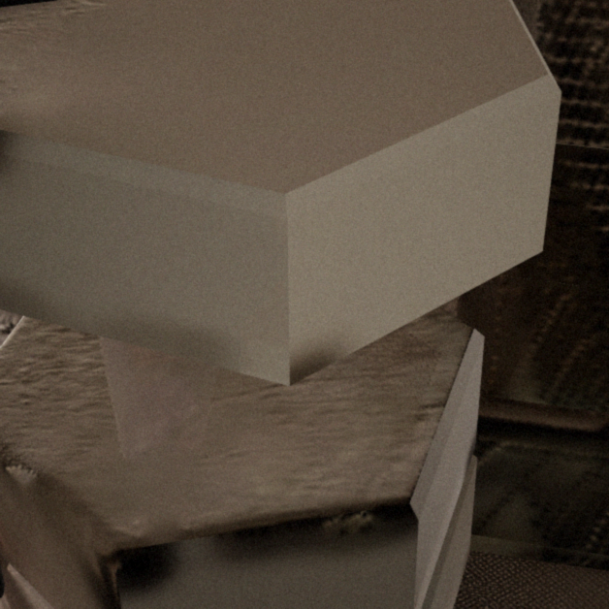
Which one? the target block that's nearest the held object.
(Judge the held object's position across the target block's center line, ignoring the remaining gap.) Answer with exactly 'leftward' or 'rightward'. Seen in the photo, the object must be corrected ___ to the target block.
leftward
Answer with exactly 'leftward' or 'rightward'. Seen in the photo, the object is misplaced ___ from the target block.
rightward
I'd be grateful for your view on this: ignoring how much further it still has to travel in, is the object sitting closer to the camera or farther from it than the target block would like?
closer
